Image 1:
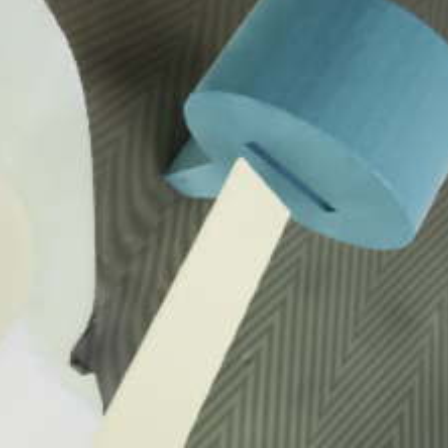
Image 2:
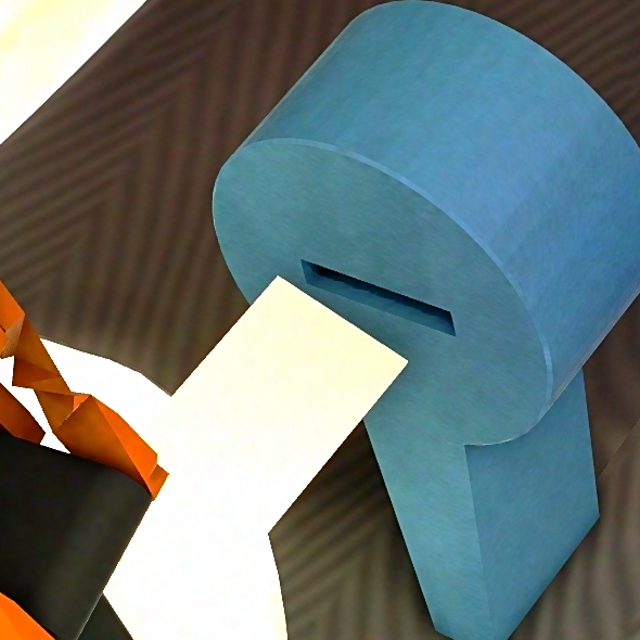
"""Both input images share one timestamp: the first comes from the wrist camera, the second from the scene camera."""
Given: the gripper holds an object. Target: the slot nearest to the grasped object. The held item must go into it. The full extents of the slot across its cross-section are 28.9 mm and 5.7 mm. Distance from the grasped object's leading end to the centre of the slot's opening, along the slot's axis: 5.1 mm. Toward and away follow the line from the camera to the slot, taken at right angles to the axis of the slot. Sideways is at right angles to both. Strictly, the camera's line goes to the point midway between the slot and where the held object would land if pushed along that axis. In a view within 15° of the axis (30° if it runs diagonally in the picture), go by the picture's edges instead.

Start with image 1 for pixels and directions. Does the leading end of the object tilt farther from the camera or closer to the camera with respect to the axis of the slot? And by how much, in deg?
Farther, 4°
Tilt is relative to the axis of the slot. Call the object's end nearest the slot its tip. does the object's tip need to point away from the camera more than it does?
no
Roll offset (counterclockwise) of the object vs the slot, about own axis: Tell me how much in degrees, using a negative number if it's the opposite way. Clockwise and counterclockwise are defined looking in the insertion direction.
-24
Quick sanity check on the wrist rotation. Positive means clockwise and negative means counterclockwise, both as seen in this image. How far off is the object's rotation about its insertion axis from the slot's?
24°
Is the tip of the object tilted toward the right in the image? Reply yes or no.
no
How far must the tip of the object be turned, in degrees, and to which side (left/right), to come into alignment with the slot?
6 degrees, right
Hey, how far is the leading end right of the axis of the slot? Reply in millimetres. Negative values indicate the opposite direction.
-4
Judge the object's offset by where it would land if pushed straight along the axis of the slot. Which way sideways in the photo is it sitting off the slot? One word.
left
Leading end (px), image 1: [266, 186]
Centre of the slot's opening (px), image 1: [291, 178]
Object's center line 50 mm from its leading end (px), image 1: [171, 379]
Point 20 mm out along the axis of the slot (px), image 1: [249, 245]
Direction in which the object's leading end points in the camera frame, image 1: [0.44, -0.82, 0.37]
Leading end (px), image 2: [342, 319]
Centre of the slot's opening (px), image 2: [377, 297]
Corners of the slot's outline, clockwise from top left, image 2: [300, 258], [450, 312], [456, 337], [306, 283]
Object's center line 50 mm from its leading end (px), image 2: [171, 521]
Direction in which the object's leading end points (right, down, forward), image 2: [0.49, -0.59, 0.65]
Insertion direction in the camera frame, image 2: [0.53, -0.65, 0.55]
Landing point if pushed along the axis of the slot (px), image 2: [360, 298]
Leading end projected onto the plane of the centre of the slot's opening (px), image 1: [276, 169]
